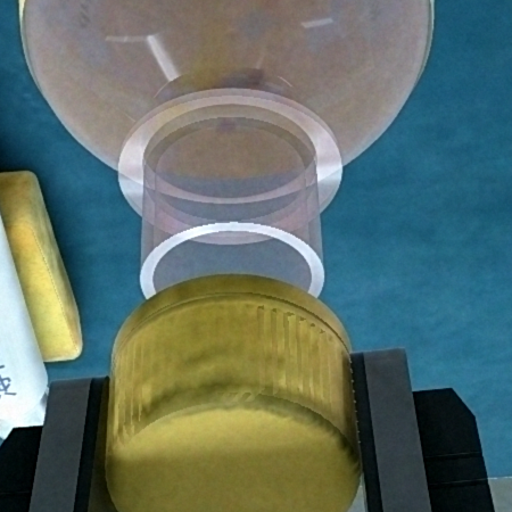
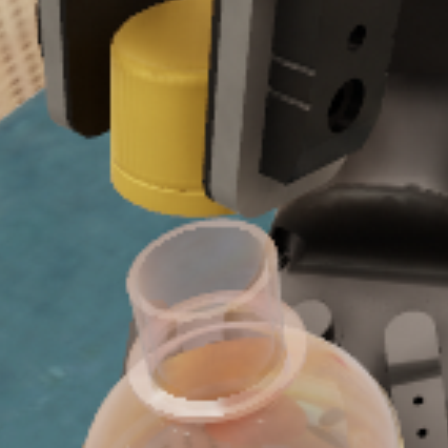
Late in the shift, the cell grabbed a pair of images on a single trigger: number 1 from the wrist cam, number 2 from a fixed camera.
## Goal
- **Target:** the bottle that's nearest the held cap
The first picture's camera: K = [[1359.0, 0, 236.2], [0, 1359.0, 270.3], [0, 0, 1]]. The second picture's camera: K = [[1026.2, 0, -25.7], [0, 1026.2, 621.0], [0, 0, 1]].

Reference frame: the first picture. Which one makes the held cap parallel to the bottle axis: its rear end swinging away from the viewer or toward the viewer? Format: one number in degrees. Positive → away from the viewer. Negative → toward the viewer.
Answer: 13
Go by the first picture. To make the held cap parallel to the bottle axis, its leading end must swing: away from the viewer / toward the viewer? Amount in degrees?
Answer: toward, 13°
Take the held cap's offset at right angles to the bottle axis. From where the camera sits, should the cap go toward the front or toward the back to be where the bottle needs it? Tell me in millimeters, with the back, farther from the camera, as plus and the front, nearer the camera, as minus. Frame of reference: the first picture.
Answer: +5 mm
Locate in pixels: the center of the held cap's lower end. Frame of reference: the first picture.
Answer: [232, 365]
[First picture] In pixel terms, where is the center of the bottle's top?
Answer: [232, 281]
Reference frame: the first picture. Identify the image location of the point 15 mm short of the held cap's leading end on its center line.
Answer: [233, 453]
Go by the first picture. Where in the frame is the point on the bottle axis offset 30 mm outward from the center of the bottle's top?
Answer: [233, 475]
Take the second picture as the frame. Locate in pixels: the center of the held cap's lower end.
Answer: [208, 166]
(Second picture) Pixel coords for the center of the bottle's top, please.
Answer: [200, 267]
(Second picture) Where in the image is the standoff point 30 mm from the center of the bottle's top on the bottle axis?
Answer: [170, 103]
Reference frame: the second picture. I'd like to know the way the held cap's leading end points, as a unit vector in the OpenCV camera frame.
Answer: [0.12, 0.64, 0.76]
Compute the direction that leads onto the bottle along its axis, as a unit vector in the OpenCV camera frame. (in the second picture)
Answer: [0.32, 0.54, 0.78]
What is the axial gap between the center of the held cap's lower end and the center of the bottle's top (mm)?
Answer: 17 mm
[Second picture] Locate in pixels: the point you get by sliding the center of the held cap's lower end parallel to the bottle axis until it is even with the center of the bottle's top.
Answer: [221, 253]
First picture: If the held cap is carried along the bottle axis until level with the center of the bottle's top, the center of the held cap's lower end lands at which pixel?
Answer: [231, 261]
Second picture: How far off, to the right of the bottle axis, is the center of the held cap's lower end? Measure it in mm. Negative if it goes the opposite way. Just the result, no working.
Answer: 4
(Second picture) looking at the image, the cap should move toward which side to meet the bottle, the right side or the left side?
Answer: the left side
